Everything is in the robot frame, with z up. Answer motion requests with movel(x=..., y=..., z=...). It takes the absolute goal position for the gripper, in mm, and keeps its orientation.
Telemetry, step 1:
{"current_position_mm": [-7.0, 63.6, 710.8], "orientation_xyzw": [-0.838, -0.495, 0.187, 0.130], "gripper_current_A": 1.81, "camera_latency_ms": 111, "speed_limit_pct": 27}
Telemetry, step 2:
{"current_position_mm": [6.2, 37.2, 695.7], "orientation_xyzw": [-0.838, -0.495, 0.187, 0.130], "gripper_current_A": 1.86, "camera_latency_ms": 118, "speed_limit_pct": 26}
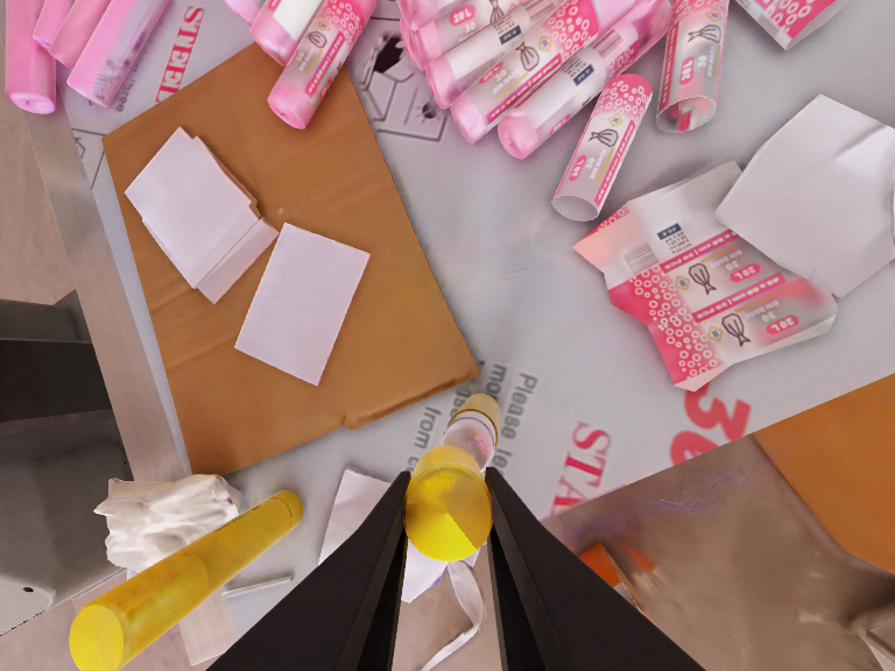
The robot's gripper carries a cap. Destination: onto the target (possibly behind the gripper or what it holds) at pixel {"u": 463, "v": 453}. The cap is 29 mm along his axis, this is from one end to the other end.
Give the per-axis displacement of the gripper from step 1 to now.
[13.2, -26.4, -15.1]
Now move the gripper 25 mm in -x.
movel(x=-18.8, y=37.2, z=695.7)
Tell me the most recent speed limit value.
26%
